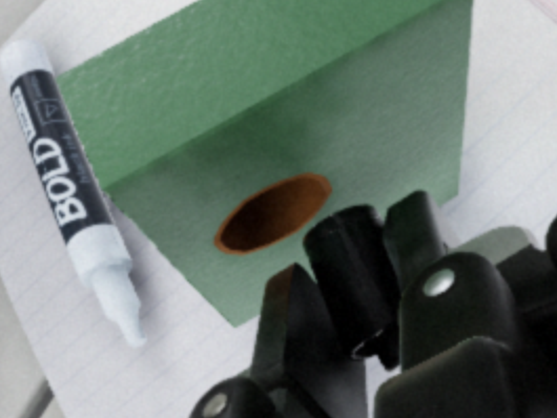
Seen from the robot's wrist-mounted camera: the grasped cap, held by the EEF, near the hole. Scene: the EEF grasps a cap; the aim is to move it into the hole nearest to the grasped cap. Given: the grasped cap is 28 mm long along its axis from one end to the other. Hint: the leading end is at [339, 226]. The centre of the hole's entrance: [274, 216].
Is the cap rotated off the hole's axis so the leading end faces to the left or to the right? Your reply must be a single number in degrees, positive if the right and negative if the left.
+5
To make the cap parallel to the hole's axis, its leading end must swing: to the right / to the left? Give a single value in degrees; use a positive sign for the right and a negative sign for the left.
-5
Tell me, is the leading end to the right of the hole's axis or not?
Yes
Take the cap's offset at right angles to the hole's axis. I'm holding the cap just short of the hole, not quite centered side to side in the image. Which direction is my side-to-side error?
Rightward.
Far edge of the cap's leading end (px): [345, 239]
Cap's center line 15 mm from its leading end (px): [376, 297]
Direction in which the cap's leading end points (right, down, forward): [-0.42, -0.71, 0.56]
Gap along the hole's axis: 8.7 mm
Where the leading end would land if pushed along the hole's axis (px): [315, 190]
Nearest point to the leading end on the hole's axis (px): [296, 253]
